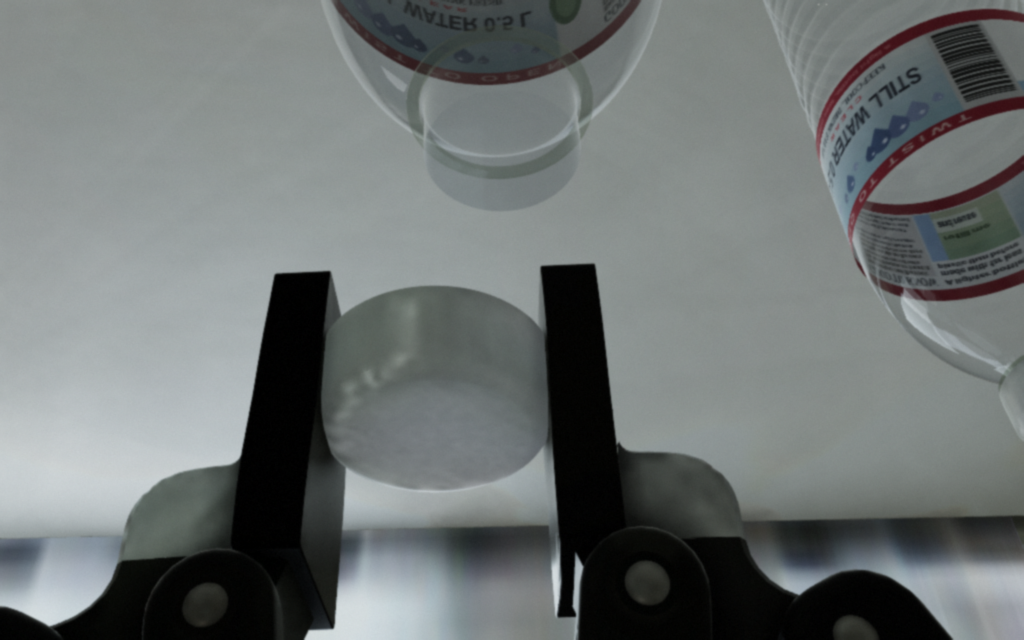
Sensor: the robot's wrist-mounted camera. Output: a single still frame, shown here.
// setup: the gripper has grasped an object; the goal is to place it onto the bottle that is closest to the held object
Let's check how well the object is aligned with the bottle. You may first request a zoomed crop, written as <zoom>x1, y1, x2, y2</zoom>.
<zoom>180, 0, 700, 520</zoom>
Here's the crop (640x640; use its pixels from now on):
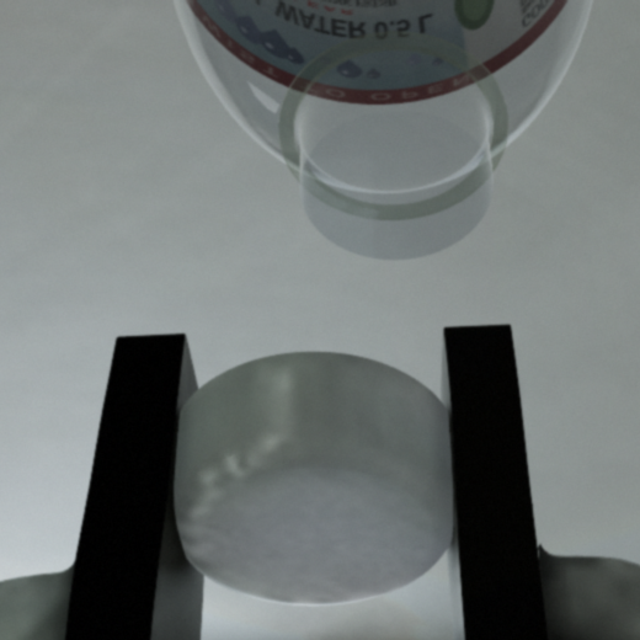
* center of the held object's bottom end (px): (315, 442)
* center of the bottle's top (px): (396, 189)
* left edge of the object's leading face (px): (174, 445)
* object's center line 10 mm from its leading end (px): (314, 524)
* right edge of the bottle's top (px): (494, 188)
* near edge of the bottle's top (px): (398, 109)
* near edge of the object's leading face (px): (309, 347)
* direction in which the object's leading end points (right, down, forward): [-0.04, -0.76, 0.65]
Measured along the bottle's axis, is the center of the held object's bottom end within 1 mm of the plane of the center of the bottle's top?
no
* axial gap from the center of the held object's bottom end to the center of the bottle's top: 32.0 mm
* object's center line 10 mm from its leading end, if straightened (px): (314, 525)
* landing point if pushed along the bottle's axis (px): (317, 227)
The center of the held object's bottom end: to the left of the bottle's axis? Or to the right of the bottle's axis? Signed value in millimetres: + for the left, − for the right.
9.3
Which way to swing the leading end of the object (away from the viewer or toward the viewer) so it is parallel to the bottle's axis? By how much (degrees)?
toward, 0.7 deg
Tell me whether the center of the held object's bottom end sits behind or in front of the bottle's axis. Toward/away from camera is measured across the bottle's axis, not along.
behind
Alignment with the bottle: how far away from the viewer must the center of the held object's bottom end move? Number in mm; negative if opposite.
-5.6
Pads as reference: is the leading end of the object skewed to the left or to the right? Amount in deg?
right, 0.1 deg
